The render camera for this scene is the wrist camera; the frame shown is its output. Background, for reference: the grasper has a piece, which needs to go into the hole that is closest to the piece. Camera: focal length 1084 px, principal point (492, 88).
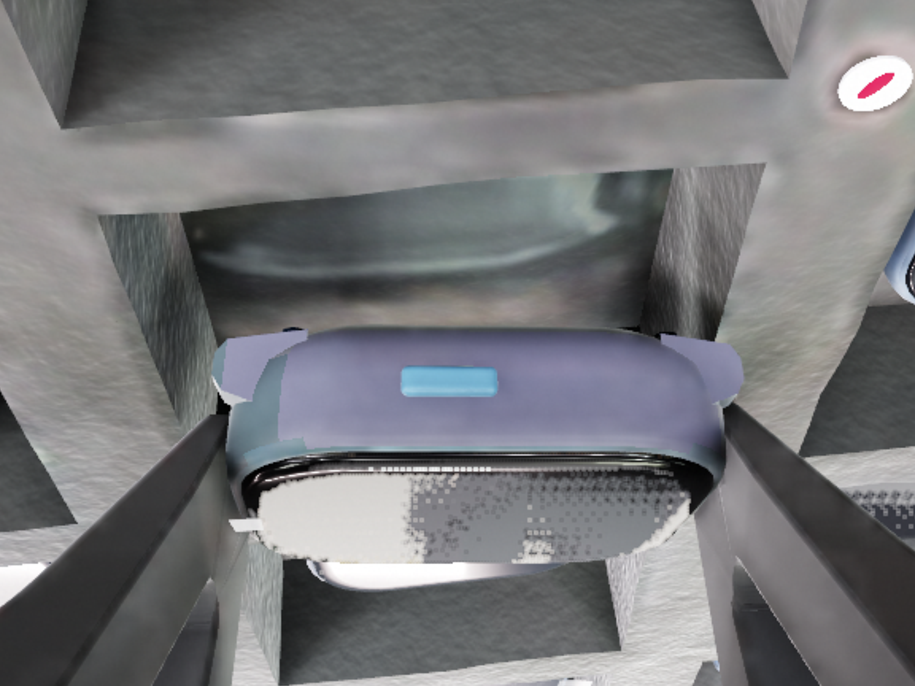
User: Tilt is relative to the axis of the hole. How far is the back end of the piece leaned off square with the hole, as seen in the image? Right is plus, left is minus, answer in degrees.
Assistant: -4.5°

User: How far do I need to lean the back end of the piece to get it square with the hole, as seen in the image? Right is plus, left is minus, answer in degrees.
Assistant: 4.5°

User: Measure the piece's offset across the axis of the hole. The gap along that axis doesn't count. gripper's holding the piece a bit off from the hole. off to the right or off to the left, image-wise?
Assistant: to the right

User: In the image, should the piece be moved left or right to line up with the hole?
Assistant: Left

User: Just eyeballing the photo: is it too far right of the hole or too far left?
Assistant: It's too far right.

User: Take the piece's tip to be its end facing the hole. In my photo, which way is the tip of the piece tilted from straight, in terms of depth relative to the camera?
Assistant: Toward the camera

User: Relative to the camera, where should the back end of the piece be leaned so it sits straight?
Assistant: Toward the camera

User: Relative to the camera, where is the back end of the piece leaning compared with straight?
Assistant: Away from the camera

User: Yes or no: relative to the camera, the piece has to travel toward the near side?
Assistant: No

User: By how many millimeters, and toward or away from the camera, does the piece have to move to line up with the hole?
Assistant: 1.4 mm away from the camera.

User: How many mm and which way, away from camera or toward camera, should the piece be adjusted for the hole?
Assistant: 1.4 mm away from the camera.
